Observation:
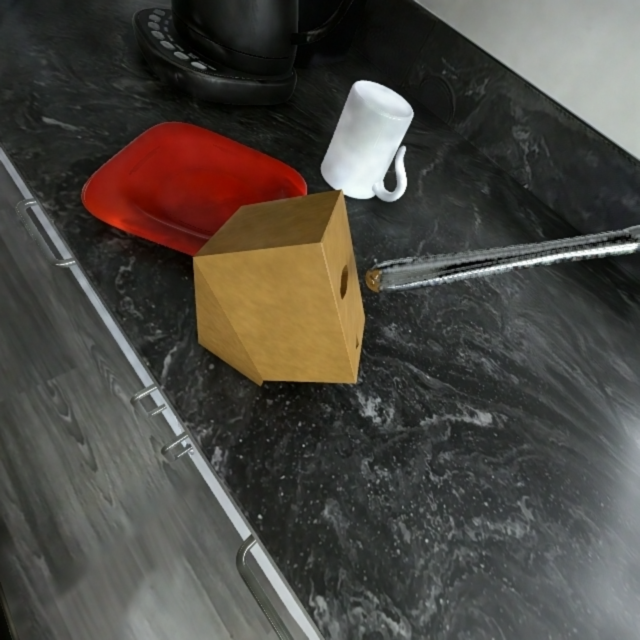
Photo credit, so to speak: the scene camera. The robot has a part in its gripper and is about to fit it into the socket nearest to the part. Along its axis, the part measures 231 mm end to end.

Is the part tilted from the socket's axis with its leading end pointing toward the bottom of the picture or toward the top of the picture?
down
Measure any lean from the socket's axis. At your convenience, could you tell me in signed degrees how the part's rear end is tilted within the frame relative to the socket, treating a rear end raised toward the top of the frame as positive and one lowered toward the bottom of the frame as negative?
+4.6°
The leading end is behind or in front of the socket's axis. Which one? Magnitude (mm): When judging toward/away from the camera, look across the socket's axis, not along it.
Can't tell exactly from this view: somewhere between 5.0 mm behind and 15.0 mm behind. A closer look or another angle would help.
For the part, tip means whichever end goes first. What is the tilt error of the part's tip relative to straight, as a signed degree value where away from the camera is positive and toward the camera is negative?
-4.9°
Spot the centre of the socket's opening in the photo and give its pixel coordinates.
[344, 281]
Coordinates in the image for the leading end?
[365, 279]
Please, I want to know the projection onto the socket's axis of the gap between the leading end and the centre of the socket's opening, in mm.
9.3
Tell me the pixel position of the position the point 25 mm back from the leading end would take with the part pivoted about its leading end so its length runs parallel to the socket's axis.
[418, 275]
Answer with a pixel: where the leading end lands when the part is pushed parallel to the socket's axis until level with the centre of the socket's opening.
[347, 281]
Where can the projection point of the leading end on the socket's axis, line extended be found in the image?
[363, 280]
